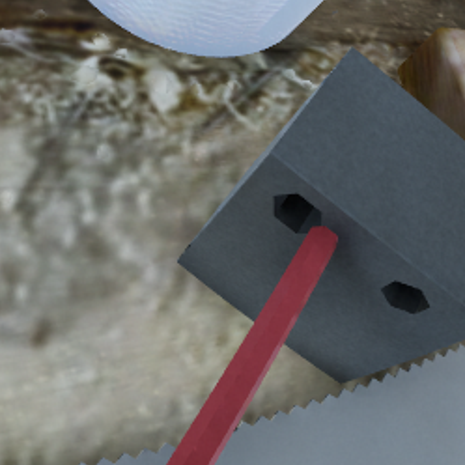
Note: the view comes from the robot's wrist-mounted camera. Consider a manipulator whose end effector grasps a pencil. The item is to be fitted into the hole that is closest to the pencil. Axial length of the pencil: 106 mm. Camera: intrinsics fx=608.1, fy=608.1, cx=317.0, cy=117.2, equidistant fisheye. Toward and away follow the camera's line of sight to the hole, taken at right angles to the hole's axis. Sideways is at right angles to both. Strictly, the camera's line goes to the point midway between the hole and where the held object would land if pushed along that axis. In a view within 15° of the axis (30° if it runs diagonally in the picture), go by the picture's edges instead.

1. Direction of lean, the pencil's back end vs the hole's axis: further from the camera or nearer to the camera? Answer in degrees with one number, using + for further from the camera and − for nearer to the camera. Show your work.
Leading end at (324, 236)
30 mm back along its center line: (251, 363)
If it were straight, that would be at (244, 365)
The difference has a component of 5.2 px nearer to the camera
At about 2.19 px/mm, that's 5.2 / 2.19 = 2.4 mm
Its back end leans asin(2.4 / 30) = 5° that way, so its leading end points further from the camera
Answer: -5
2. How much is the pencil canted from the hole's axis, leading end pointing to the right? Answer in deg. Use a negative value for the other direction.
-1
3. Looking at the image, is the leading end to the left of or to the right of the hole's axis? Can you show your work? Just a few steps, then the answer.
Leading end at (324, 236), hole at (297, 214)
Gap along the axis ≈ 1.5 mm
Pushed straight in, it lands at (327, 231)
Its miss has a component of 34.7 px to the right
Scale that way ≈ 5.29 px/mm
Offset = 34.7 / 5.29 = 6.6 mm
Answer: right
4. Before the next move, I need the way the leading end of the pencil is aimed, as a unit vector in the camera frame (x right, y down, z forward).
[0.39, -0.54, 0.75]
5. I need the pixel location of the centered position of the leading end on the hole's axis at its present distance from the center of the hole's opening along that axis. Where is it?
(293, 219)
